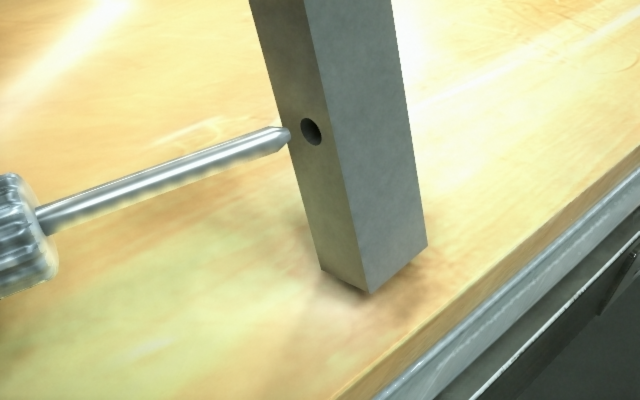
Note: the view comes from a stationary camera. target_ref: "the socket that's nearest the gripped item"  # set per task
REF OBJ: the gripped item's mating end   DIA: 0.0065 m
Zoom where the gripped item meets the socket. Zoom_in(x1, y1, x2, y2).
zoom_in(170, 10, 370, 210)
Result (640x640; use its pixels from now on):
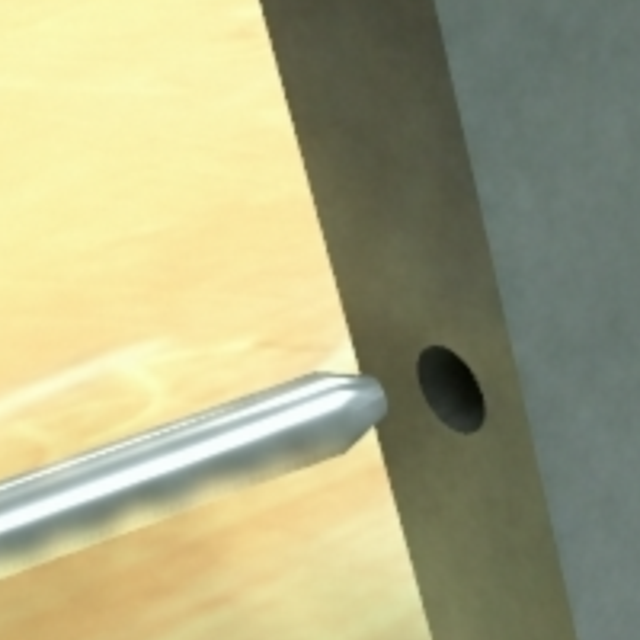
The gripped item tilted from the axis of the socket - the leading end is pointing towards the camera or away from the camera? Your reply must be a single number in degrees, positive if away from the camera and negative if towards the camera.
-16
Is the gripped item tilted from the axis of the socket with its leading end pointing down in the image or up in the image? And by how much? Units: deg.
down, 10 degrees
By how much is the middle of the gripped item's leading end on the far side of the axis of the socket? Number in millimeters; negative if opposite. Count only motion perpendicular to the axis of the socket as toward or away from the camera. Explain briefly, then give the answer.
Leading end at (379, 395), socket at (450, 390)
Gap along the axis ≈ 7.0 mm
Pushed straight in, it lands at (447, 356)
Its miss has a component of 13.8 px towards the camera
Scale that way ≈ 7.31 px/mm
Offset = 13.8 / 7.31 = 1.9 mm
=> -1.9
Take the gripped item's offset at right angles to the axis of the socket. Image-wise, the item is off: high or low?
High
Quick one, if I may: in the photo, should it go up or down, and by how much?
Down, 2.3 mm
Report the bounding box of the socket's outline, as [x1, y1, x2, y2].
[417, 345, 485, 434]
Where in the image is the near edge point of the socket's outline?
(474, 376)
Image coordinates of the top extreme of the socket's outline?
(426, 347)
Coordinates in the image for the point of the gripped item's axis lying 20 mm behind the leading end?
(122, 484)
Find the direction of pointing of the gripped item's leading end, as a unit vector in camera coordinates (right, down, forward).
[0.90, -0.35, 0.28]
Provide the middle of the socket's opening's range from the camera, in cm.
14.5 cm
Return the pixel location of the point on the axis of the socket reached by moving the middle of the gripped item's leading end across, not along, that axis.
(383, 429)
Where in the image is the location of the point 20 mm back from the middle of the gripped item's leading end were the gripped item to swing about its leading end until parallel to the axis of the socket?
(163, 519)
